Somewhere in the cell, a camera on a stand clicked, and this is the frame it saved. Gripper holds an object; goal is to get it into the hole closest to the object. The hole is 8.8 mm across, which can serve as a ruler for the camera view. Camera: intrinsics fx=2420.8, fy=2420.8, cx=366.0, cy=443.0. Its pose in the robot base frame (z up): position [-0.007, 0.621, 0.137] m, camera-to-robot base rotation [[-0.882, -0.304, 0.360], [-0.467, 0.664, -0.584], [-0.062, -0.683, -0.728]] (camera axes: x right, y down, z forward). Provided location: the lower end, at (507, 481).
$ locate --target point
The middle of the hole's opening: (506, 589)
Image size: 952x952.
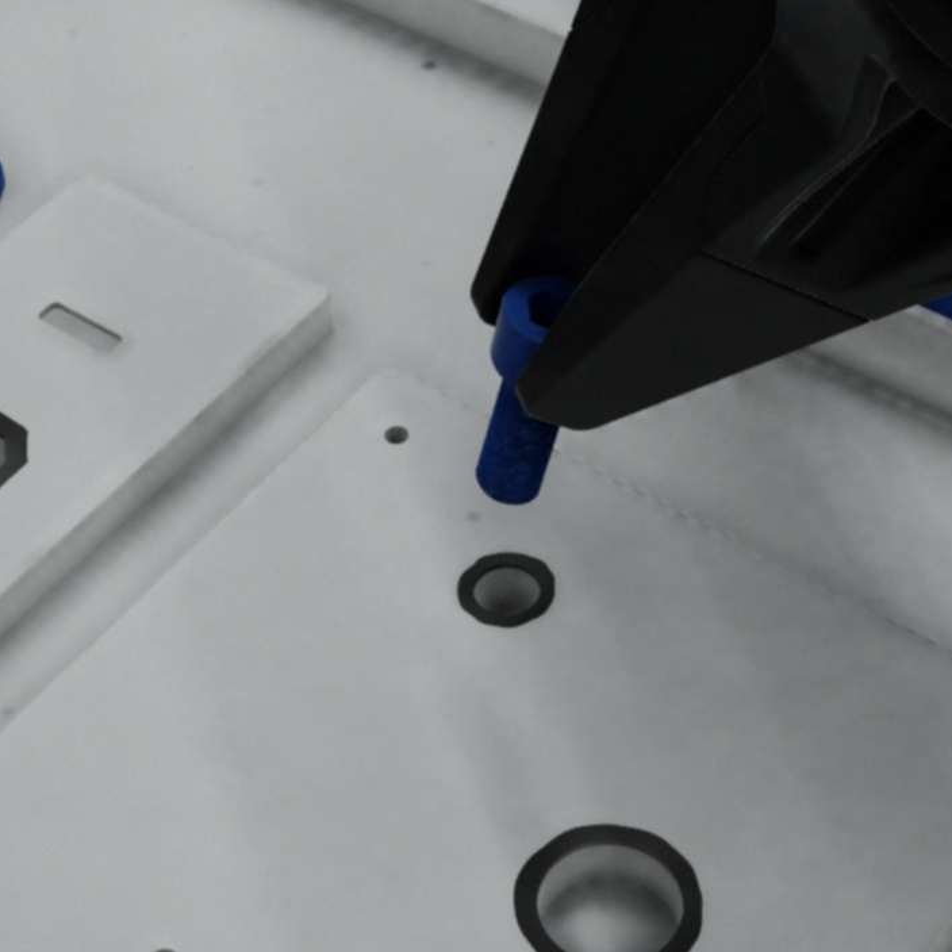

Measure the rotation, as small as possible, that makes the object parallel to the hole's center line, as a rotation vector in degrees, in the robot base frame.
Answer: [-8, 10, 0]

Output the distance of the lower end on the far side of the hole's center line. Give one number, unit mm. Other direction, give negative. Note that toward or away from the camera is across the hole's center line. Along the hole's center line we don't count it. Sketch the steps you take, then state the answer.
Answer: Lower end at (507, 481), hole at (506, 589)
Gap along the axis ≈ 23.8 mm
Pushed straight in, it lands at (510, 604)
Its miss has a component of 15.2 px nearer to the camera
Scale that way ≈ 5.91 px/mm
Offset = 15.2 / 5.91 = 2.6 mm
=> -2.6

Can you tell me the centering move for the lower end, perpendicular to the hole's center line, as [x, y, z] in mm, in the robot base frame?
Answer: [1.6, -2.1, 0.0]

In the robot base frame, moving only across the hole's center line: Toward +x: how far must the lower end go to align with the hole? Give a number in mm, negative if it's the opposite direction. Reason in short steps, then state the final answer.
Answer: Move to the right ≈ -0.5 mm, along [-0.89, -0.45, 0.00]
Move further from the camera ≈ 2.6 mm, along [0.45, -0.89, 0.00]
x: -0.5 × -0.89 + 2.6 × 0.45 = 1.6 mm
=> 1.6

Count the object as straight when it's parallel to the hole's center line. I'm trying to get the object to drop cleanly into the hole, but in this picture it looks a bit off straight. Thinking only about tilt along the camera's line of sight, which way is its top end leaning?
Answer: Away from the camera

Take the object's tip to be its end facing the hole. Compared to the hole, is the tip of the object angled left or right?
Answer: Left.

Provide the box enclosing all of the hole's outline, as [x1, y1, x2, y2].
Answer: [473, 563, 540, 615]

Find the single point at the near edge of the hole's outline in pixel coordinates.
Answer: (507, 615)

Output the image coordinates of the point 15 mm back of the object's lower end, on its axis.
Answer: (532, 394)

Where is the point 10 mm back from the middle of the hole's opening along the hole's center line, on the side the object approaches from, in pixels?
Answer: (505, 539)

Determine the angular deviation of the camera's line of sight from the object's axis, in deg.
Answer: 46

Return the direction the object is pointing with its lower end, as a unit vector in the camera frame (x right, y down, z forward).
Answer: [-0.16, 0.70, 0.69]

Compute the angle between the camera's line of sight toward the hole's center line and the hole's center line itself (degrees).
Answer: 40
